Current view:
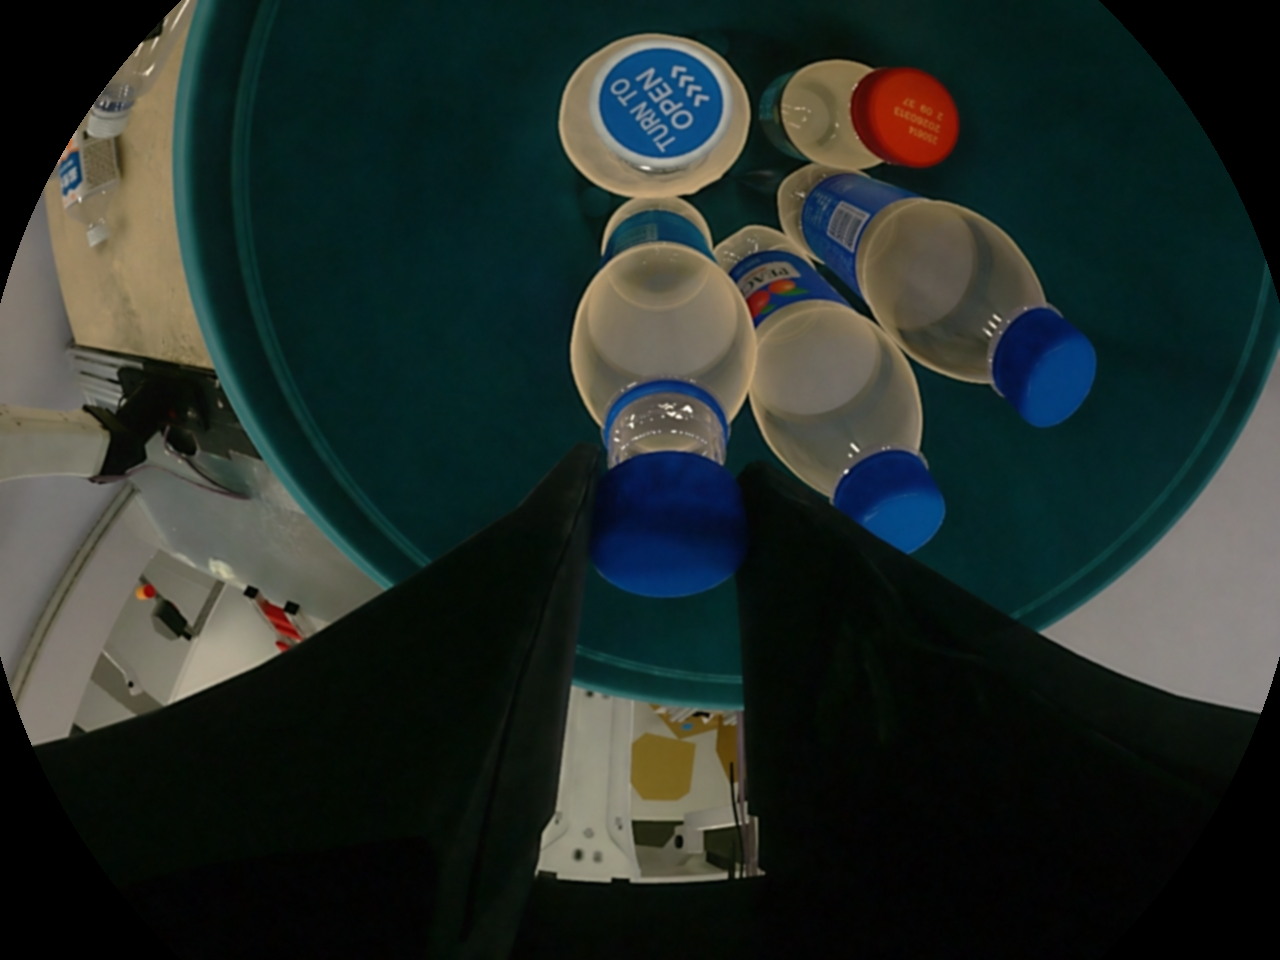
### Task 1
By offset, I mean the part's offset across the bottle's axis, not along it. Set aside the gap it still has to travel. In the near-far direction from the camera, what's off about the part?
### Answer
It's too near the camera.

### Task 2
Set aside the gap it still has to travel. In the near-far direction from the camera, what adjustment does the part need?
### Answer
Move it farther from the camera.

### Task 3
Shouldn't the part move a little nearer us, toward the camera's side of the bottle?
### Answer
No
